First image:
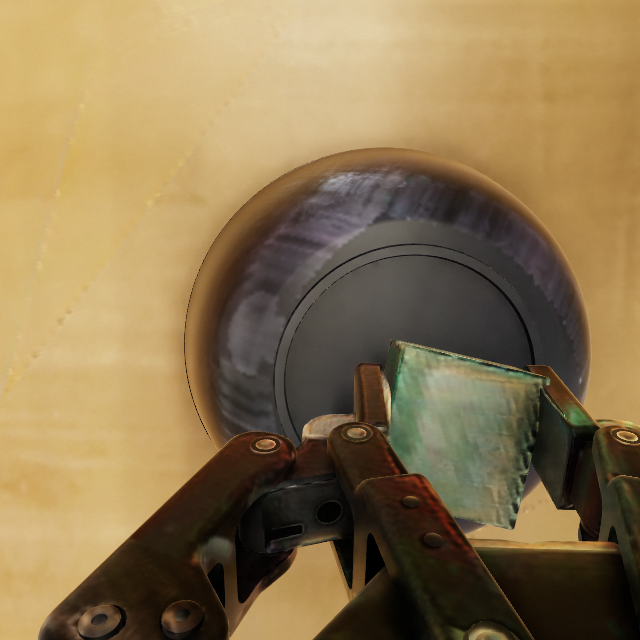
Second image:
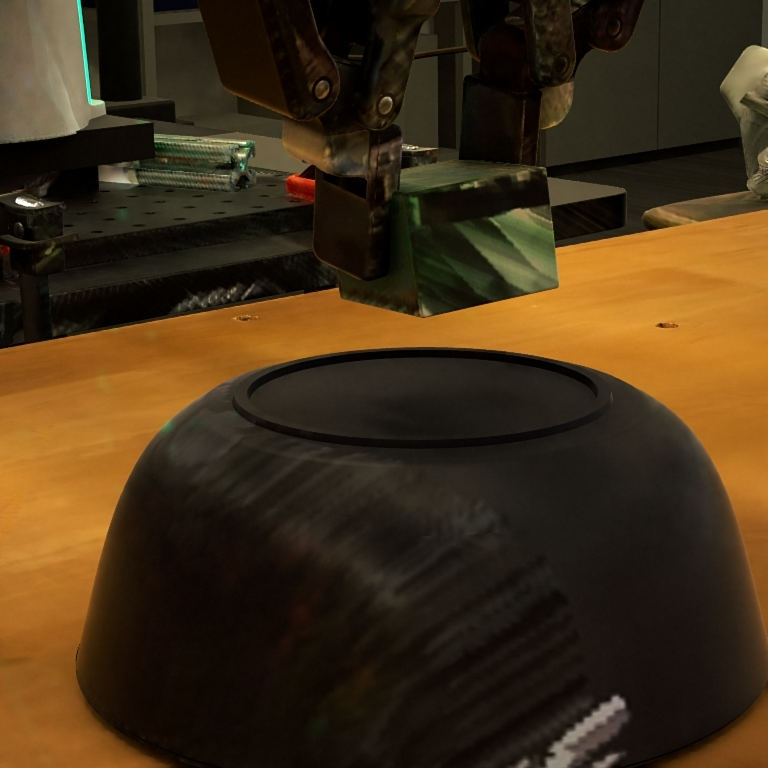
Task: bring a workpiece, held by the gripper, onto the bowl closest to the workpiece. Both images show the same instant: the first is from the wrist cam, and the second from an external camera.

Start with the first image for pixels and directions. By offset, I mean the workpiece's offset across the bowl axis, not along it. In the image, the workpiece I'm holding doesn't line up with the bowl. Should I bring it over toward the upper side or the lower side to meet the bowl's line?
upper

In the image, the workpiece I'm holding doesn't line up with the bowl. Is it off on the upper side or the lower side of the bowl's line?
lower

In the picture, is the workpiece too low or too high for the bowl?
It's too low in the picture.

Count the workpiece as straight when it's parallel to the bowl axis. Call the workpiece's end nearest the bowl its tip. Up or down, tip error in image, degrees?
Down 5°

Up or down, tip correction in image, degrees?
Up 5°

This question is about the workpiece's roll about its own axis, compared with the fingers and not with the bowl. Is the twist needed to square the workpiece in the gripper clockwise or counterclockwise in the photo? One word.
counterclockwise

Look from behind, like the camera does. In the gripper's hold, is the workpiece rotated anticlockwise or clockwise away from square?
It's rotated clockwise by 11 degrees.

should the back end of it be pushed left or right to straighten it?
right

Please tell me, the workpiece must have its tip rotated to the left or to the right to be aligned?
To the left.

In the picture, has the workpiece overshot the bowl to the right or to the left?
It has overshot to the right.
